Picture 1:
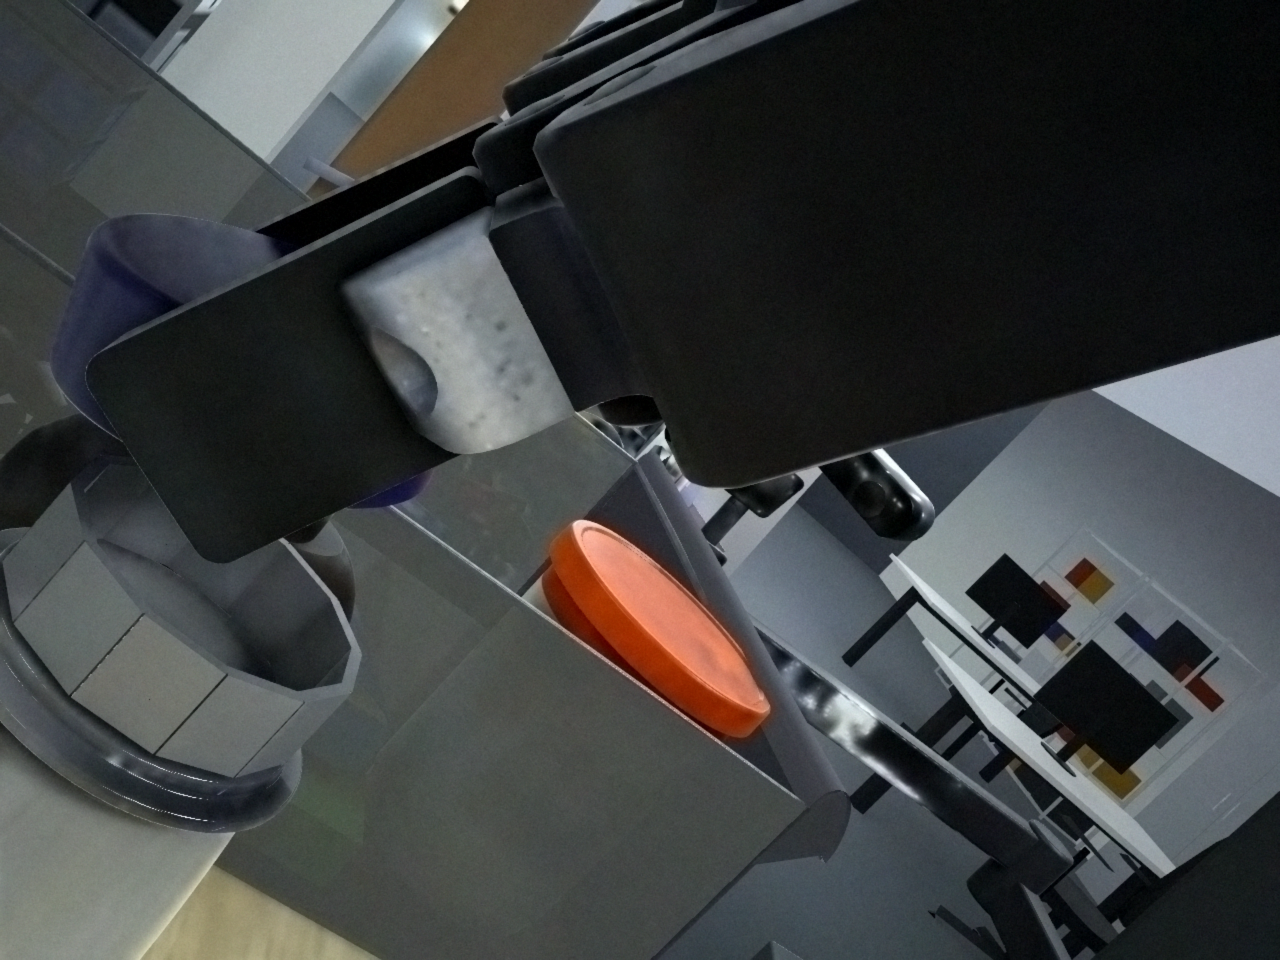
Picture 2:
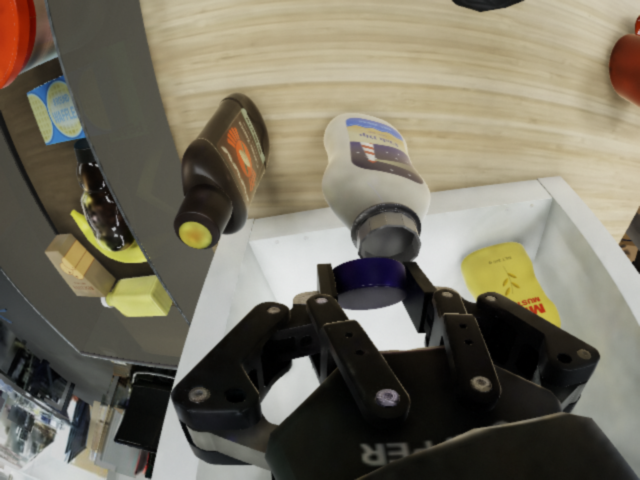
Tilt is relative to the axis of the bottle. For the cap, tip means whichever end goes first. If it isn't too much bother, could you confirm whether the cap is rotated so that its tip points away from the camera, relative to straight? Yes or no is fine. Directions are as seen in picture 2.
No
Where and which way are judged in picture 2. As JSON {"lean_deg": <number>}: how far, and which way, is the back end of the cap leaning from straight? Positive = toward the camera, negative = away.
{"lean_deg": -20}
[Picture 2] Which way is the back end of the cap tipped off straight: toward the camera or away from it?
The back end is tipped away from the camera.
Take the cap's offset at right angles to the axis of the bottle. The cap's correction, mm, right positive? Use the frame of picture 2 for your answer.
14.0 mm
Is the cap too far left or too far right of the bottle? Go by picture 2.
left
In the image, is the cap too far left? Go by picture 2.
Yes
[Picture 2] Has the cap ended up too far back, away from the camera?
Yes
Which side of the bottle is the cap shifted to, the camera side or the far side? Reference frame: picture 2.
The far side, 4.6 mm.
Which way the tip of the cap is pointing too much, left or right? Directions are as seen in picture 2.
It points too much to the right.
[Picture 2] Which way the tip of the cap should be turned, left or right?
It should be turned to the left.
